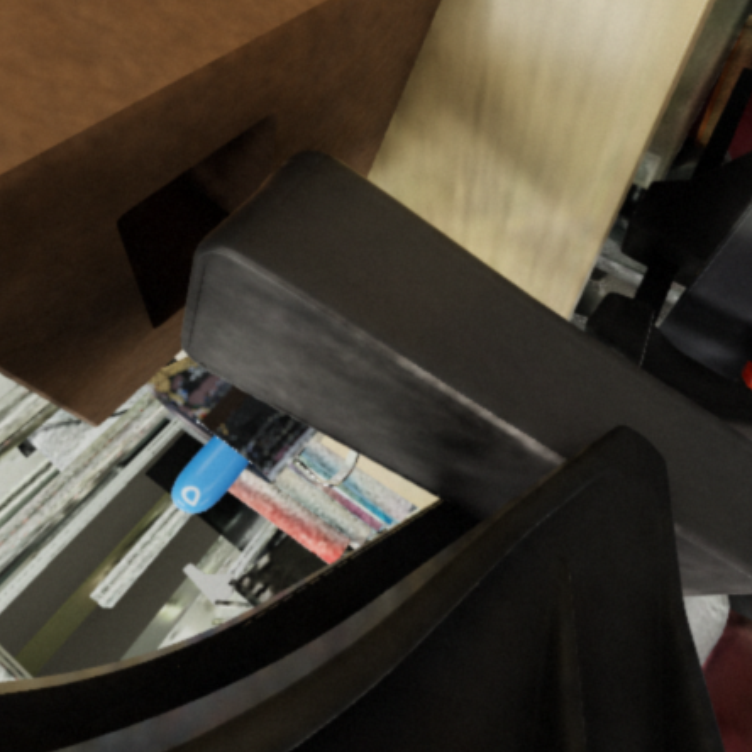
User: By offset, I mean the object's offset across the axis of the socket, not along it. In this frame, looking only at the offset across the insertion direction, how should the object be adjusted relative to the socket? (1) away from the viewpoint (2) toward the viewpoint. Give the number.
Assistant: 2
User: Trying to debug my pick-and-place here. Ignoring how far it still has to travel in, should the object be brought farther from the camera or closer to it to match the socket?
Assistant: Closer
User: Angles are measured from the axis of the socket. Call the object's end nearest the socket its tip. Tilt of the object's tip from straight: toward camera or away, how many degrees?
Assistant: Toward, 3.4°
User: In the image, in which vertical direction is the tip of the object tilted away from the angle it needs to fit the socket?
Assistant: Down
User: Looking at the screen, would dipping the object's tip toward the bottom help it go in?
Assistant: No
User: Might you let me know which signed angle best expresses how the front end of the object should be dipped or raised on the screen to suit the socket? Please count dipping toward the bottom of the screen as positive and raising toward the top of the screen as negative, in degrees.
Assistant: -6.3°
